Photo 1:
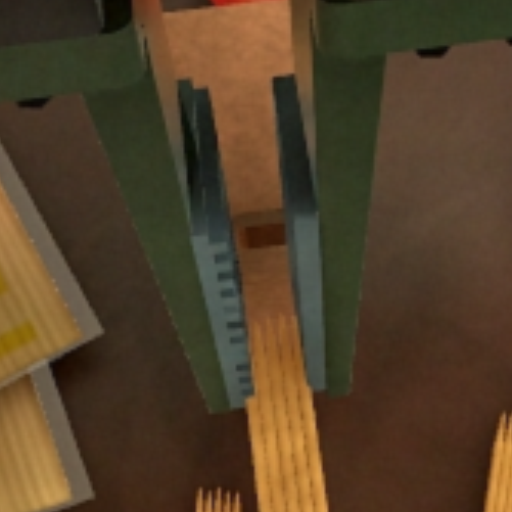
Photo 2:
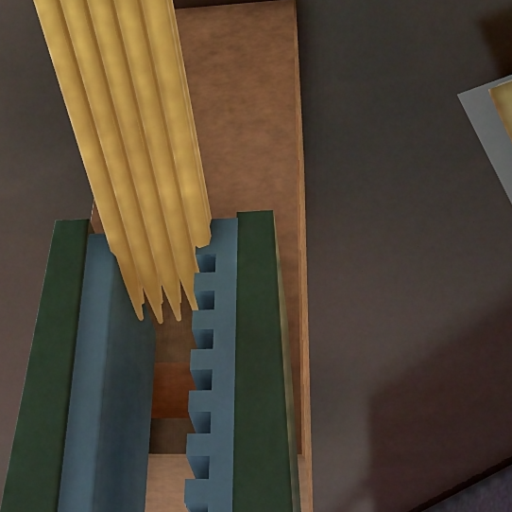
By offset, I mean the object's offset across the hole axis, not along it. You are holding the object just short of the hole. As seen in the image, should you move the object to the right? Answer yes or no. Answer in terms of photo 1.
Yes
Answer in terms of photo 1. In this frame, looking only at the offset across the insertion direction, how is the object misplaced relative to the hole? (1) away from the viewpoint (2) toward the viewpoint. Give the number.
1
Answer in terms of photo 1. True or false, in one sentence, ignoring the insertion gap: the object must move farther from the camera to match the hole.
False, it must not move farther from the camera.
